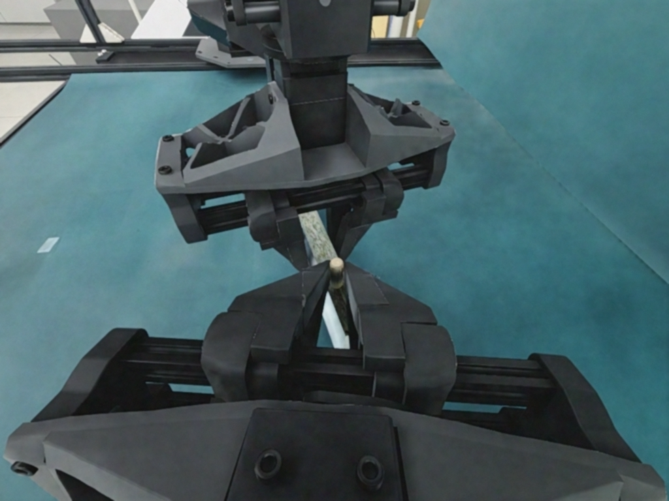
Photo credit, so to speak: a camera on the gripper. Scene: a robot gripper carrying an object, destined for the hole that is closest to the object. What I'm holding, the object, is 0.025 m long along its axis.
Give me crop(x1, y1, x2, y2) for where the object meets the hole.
crop(300, 220, 400, 320)
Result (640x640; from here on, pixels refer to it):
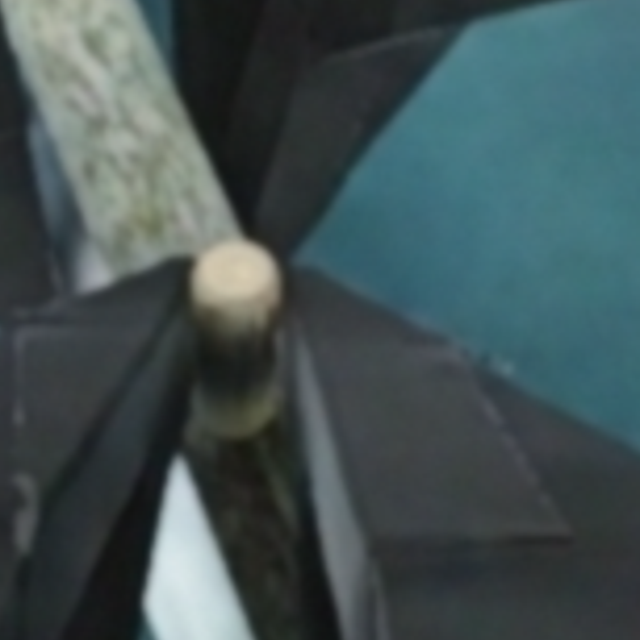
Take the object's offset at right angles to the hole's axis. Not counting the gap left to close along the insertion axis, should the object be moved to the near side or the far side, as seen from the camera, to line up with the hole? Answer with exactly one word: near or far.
far
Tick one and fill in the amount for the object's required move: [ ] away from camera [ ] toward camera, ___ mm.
Away from camera, 2.3 mm
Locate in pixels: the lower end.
(232, 412)
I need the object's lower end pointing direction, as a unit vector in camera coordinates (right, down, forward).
[-0.01, 0.63, 0.78]
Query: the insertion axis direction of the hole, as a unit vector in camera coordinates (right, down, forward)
[-0.03, 0.63, 0.78]
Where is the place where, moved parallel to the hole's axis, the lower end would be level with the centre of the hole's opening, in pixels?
(232, 423)
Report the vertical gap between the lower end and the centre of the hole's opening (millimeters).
2.1 mm
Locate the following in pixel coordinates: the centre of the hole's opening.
(240, 404)
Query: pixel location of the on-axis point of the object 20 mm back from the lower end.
(236, 297)
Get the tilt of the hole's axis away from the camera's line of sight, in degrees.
32°
